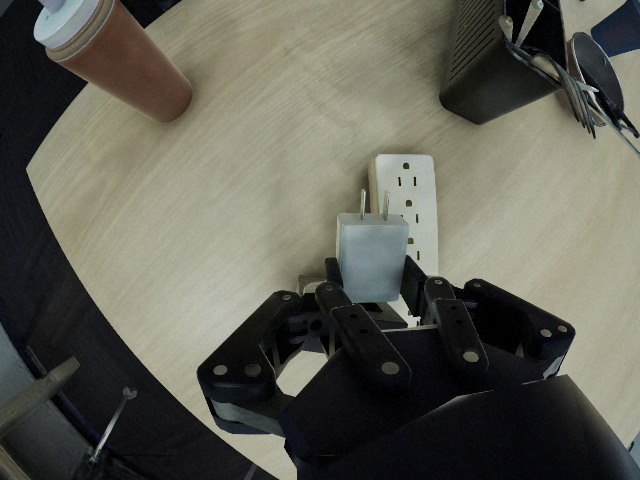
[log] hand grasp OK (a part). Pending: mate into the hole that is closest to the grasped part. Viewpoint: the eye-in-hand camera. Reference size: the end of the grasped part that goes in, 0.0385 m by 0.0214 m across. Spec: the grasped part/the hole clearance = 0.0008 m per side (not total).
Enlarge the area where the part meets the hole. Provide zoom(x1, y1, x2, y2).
zoom(250, 130, 480, 360)
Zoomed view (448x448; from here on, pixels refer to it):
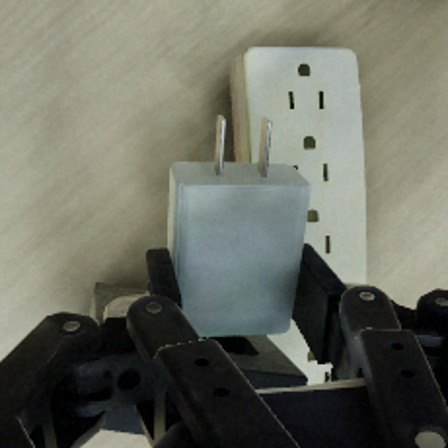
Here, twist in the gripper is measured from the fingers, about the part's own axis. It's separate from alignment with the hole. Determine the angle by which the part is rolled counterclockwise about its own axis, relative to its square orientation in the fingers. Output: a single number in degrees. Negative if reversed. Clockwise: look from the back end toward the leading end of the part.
+1
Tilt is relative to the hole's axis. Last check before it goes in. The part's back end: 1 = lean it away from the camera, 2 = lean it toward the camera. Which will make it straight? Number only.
1
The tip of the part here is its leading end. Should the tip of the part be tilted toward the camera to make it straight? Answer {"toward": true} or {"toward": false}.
{"toward": true}
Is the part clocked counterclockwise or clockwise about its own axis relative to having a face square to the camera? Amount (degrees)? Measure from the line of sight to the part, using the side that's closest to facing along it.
counterclockwise, 15°
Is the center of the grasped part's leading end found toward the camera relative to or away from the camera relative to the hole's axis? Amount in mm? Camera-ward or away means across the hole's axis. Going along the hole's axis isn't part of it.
Unclear from this view: probably between 8.0 mm toward and 3.0 mm away. A closer look or another angle would help.
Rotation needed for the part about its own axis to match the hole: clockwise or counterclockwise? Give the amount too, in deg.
clockwise, 1°
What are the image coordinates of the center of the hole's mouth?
[195, 337]
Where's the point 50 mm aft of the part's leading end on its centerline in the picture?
[242, 166]
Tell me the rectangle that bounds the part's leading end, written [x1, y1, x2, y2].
[163, 299, 293, 340]
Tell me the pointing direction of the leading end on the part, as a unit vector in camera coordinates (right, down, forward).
[-0.02, 0.92, 0.38]
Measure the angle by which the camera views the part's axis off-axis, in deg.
57°
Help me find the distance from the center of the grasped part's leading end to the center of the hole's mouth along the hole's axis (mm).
8.7 mm
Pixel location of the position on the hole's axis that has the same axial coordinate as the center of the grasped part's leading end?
[200, 312]
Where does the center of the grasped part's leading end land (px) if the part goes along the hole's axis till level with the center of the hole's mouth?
[220, 344]
